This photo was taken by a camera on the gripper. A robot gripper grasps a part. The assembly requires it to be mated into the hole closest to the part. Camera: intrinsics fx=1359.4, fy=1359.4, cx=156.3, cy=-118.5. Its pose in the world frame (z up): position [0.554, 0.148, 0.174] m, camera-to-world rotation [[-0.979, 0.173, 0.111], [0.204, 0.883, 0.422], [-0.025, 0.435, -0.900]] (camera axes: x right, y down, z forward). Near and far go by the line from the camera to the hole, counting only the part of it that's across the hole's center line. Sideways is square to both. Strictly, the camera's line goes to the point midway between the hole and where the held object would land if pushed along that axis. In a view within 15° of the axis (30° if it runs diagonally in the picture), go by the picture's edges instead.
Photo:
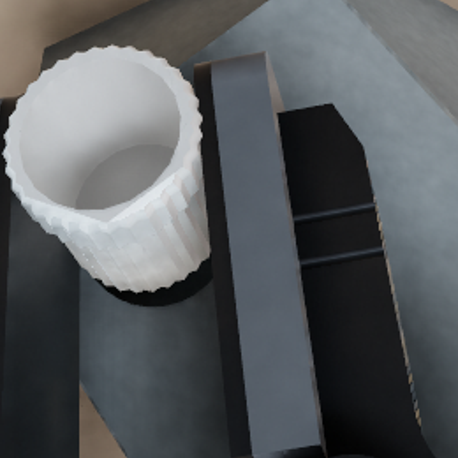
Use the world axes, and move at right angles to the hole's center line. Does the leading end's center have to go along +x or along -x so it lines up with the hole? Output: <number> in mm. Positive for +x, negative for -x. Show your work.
Move right ≈ 0.2 mm, along [-0.91, -0.22, -0.36]
Move to the far side ≈ 4.6 mm, along [0.42, -0.48, -0.77]
x: 0.2 × -0.91 + 4.6 × 0.42 = 1.7 mm
=> 1.7
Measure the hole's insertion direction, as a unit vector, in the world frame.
[0.00, 0.85, -0.53]
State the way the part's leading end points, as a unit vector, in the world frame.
[-0.03, 0.90, -0.43]
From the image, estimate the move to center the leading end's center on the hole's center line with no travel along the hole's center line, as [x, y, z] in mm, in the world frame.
[1.8, -2.2, -3.6]
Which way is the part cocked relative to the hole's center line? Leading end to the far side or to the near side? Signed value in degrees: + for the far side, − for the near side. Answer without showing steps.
-7
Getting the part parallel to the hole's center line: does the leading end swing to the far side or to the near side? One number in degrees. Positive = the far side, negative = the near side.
7
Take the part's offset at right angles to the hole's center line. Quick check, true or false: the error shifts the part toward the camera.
True
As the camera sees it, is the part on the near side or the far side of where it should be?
the near side
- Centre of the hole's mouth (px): (154, 225)
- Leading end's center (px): (147, 216)
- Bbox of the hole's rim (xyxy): [78, 149, 233, 306]
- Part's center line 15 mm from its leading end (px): (108, 146)
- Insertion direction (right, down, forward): [0.18, 0.52, 0.84]
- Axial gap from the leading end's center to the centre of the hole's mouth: 15.6 mm
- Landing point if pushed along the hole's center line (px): (174, 261)
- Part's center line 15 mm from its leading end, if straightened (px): (115, 163)
